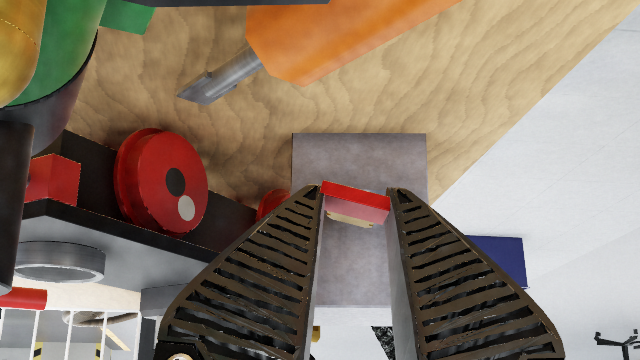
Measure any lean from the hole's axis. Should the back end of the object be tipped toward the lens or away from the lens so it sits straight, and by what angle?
Away from the lens, 5°
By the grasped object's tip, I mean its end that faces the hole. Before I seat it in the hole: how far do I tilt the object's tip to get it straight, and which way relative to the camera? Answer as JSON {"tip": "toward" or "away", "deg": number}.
{"tip": "toward", "deg": 5}
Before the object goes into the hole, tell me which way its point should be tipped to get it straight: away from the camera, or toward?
Toward
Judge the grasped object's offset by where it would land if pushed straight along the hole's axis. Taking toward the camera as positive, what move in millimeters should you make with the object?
-8.8 mm
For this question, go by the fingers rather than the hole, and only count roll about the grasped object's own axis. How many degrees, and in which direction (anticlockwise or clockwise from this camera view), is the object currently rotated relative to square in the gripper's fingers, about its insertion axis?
13°, clockwise
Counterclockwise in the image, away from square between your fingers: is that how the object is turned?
No
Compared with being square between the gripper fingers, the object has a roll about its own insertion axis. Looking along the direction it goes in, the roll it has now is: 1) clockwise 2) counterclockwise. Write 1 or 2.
1
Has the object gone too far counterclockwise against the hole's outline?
No
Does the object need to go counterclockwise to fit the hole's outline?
Yes
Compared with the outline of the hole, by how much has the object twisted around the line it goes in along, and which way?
Clockwise, 14°.
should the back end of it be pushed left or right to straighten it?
left
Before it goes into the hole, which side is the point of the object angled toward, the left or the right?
It's angled toward the left.
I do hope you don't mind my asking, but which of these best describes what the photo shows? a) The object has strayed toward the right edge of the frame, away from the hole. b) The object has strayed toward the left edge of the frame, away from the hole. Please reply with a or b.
b
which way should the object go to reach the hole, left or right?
right
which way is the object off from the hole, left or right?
left
